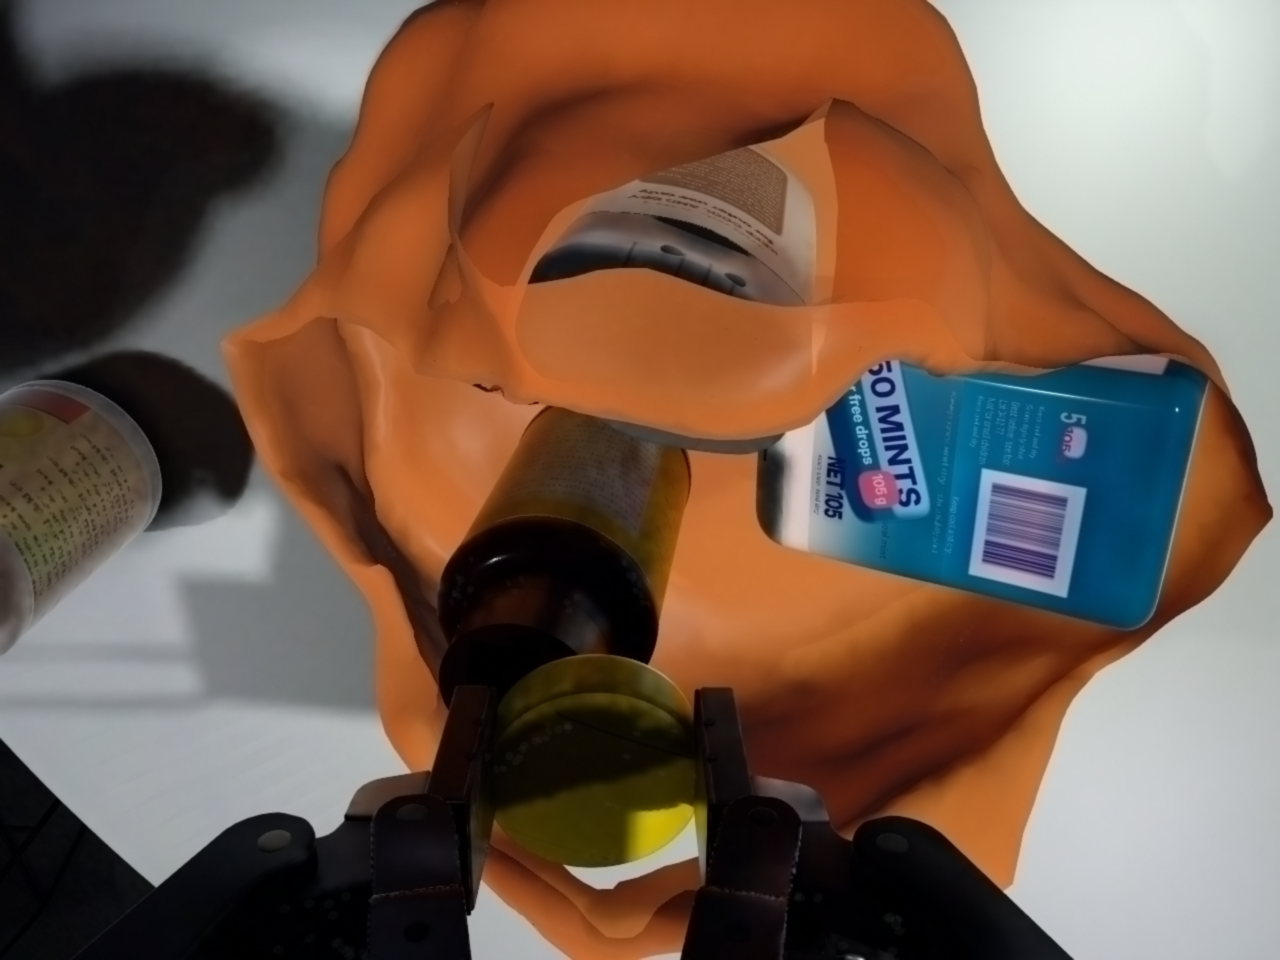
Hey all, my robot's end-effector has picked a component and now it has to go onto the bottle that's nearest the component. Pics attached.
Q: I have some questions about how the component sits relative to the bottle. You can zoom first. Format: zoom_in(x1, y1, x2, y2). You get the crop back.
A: zoom_in(360, 380, 940, 960)
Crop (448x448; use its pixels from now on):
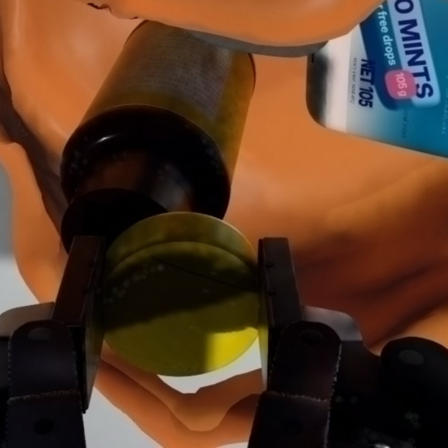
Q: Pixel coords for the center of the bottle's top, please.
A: (121, 240)
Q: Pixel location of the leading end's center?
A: (180, 276)
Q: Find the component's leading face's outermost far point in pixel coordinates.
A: (160, 333)
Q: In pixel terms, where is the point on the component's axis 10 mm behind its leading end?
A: (181, 304)
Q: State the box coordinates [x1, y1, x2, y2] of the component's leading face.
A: [101, 212, 259, 334]
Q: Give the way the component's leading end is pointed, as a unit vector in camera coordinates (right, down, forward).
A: [-0.05, -0.46, 0.89]
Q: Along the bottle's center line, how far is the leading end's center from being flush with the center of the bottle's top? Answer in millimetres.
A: 6.9 mm
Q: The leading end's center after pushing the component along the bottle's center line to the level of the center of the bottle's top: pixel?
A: (185, 258)
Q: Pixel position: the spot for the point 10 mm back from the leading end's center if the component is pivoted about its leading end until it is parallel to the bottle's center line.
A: (173, 303)
